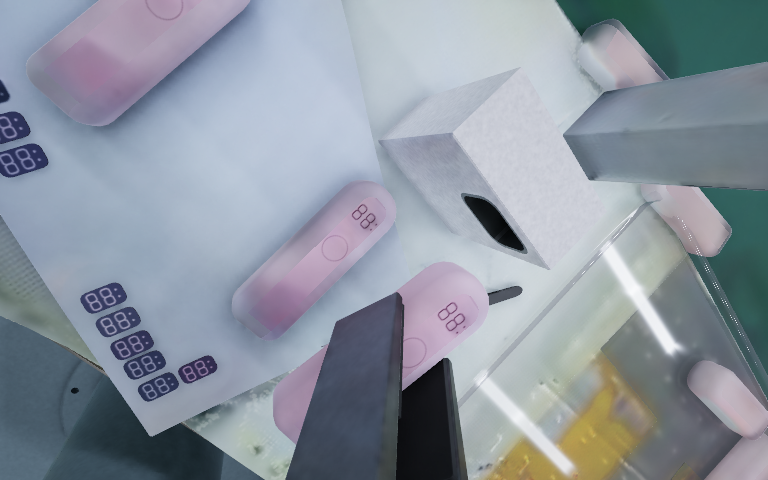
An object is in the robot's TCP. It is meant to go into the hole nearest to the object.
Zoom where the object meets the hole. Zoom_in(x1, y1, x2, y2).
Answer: zoom_in(290, 30, 710, 450)
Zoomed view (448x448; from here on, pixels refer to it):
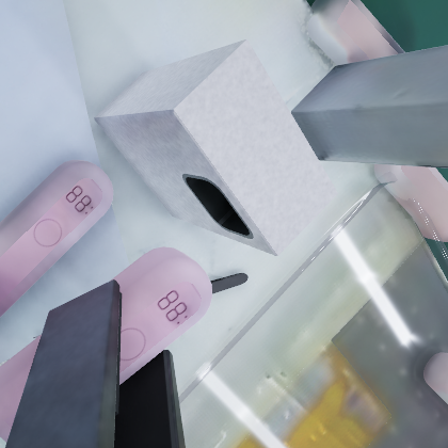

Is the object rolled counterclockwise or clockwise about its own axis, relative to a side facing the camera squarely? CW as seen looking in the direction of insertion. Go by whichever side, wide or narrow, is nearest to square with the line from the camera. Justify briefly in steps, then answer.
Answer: Across its leading end, its midline runs from (188, 252) to (205, 279)
Square to the camera, that would run from (185, 251) to (209, 280)
So it's rolled about 34° clockwise
Answer: Clockwise

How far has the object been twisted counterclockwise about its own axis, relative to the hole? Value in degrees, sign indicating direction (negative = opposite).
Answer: -1

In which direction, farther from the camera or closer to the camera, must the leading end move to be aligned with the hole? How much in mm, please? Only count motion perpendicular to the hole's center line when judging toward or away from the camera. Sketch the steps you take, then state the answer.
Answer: Leading end at (197, 266), hole at (216, 206)
Gap along the axis ≈ 23.7 mm
Pushed straight in, it lands at (238, 224)
Its miss has a component of 1.1 px closer to the camera
Scale that way ≈ 0.78 px/mm
Offset = 1.1 / 0.78 = 1.4 mm
Answer: 1.4 mm farther
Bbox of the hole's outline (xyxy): [185, 177, 249, 235]
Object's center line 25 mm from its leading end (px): (147, 305)
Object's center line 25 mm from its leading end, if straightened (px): (152, 311)
